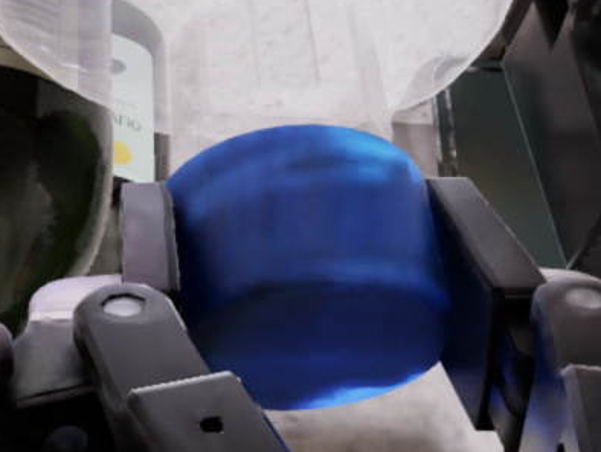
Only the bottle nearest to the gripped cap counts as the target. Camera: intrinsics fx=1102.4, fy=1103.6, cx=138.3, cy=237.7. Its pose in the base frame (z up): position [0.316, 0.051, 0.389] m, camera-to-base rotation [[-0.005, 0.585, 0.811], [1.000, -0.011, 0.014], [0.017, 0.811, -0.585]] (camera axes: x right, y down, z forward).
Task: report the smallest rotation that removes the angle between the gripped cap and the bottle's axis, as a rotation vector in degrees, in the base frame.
[1, -3, 0]
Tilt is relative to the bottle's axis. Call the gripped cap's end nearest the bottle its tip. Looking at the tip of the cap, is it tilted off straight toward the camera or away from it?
Toward
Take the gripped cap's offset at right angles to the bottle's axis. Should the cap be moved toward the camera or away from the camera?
away from the camera
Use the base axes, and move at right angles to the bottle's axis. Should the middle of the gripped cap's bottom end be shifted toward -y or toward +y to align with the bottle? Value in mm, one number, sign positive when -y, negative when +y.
0
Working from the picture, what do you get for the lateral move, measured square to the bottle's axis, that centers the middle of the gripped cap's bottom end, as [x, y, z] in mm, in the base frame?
[2.5, 0.3, 0.0]
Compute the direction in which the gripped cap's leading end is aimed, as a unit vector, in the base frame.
[-0.06, -0.01, -1.00]
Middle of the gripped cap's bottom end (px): (287, 203)
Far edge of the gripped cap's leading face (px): (295, 270)
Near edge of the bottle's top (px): (271, 82)
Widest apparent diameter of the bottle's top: 221 px
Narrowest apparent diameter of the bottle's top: 139 px
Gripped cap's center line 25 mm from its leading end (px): (305, 346)
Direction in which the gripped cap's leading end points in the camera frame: [-0.03, -0.84, 0.54]
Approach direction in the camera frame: [-0.02, -0.81, 0.59]
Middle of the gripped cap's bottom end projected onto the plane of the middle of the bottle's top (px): (281, 149)
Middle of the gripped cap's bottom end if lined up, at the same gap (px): (287, 213)
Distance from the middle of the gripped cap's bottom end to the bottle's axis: 2 mm
